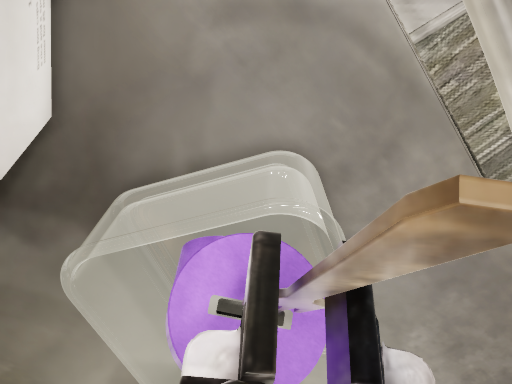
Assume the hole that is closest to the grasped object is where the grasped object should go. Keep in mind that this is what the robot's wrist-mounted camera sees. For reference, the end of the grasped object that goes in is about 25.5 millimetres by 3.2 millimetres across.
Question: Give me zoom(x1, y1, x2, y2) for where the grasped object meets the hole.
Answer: zoom(180, 134, 430, 384)
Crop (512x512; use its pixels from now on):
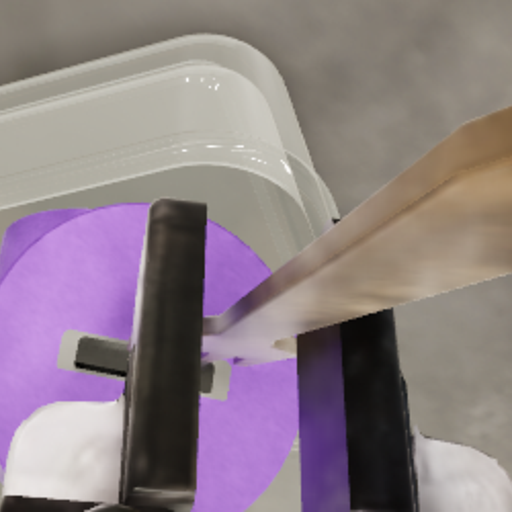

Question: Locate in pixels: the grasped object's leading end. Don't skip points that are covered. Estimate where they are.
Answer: x=188, y=351

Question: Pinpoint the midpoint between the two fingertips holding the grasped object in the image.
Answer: x=252, y=247

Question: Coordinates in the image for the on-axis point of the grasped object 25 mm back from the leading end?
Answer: x=206, y=343

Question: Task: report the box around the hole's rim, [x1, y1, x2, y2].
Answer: [73, 335, 215, 394]

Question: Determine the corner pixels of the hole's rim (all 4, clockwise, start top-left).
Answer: x=79, y=335, x=215, y=362, x=211, y=394, x=73, y=367

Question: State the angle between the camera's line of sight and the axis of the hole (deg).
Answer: 12

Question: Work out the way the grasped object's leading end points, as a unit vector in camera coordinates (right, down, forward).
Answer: [-0.10, 0.28, 0.96]

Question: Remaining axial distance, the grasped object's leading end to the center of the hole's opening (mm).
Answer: Unclear when looking along the axis: about 1 to 24 mm. A look from the side would help.

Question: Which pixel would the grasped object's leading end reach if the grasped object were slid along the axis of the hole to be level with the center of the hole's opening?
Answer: x=183, y=354

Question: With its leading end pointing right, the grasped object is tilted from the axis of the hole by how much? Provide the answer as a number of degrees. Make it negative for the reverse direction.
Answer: +5

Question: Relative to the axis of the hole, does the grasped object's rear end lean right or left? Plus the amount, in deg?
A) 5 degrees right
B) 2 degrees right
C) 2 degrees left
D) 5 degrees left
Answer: D

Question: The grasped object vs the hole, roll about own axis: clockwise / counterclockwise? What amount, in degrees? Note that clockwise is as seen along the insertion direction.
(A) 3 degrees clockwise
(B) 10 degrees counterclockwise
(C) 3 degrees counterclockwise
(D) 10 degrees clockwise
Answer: C

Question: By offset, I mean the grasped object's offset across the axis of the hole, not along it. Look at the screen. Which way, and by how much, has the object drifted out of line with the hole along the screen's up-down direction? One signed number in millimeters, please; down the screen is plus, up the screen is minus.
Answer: -2 mm

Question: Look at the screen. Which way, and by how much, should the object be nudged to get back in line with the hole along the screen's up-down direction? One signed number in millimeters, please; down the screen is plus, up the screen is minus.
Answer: +2 mm

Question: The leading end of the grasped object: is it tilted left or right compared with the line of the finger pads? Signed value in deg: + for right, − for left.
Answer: -1

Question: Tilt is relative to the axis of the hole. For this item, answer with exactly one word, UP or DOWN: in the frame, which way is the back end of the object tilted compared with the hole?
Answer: DOWN

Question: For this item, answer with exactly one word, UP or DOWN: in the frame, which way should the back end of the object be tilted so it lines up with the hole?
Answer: UP
